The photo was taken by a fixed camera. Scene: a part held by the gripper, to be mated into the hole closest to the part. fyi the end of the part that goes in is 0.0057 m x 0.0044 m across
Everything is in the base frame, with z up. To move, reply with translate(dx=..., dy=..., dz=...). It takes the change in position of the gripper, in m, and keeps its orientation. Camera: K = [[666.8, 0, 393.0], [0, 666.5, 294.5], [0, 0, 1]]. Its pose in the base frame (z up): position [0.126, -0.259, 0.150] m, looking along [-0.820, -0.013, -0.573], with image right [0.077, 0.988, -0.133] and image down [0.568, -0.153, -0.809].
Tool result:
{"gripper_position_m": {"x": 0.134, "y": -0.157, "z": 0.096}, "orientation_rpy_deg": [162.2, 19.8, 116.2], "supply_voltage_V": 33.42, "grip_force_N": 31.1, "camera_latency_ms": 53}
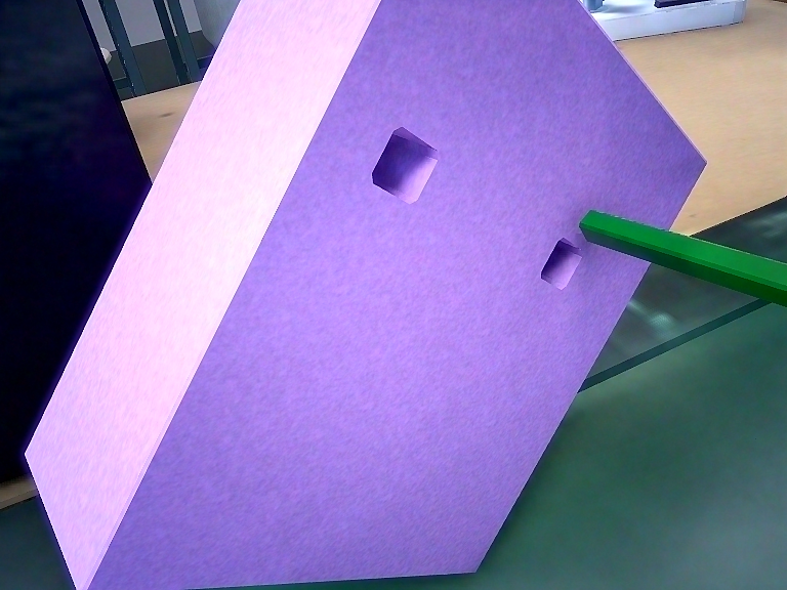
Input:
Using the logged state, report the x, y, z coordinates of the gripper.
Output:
{"x": 0.134, "y": -0.157, "z": 0.096}
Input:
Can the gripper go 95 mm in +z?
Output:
translate(dx=0.000, dy=0.000, dz=0.095)
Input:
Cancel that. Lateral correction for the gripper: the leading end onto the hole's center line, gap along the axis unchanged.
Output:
translate(dx=0.002, dy=-0.004, dz=-0.008)
